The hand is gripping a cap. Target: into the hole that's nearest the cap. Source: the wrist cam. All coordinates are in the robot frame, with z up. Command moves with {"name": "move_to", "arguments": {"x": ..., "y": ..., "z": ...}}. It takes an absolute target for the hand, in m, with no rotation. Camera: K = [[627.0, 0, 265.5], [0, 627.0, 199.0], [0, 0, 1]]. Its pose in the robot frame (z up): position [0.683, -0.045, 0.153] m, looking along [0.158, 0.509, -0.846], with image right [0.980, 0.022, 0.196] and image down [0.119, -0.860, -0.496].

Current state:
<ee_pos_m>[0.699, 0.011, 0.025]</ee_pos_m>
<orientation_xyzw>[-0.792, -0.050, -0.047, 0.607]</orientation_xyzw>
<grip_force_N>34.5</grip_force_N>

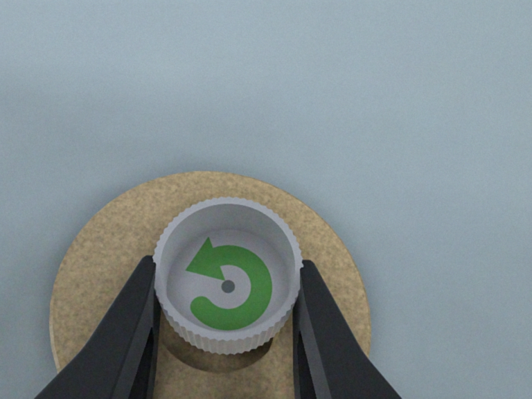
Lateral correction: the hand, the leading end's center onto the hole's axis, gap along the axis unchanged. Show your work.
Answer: Now at [0.699, 0.011, 0.025]
Move by [-0.001, -0.001, 0.000]
x: 0.699 - 0.001 = 0.698
y: 0.011 - 0.001 = 0.010
z: 0.025 + 0.000 = 0.025
Answer: {"name": "move_to", "arguments": {"x": 0.698, "y": 0.010, "z": 0.025}}

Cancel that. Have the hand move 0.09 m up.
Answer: {"name": "move_to", "arguments": {"x": 0.699, "y": 0.011, "z": 0.115}}
